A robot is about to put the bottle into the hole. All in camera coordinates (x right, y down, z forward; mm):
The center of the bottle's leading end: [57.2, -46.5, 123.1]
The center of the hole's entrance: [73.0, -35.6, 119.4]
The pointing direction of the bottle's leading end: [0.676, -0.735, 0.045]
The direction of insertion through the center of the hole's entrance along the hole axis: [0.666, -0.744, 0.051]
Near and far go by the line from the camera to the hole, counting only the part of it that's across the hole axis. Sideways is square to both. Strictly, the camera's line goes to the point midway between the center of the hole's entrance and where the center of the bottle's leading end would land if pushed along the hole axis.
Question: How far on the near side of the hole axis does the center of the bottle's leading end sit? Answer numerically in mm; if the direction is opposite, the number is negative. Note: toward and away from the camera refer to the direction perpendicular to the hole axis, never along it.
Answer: -0.4
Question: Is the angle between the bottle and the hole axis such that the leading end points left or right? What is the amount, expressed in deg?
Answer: 0.8° right
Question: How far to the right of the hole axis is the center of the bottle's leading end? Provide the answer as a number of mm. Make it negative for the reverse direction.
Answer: -19.5
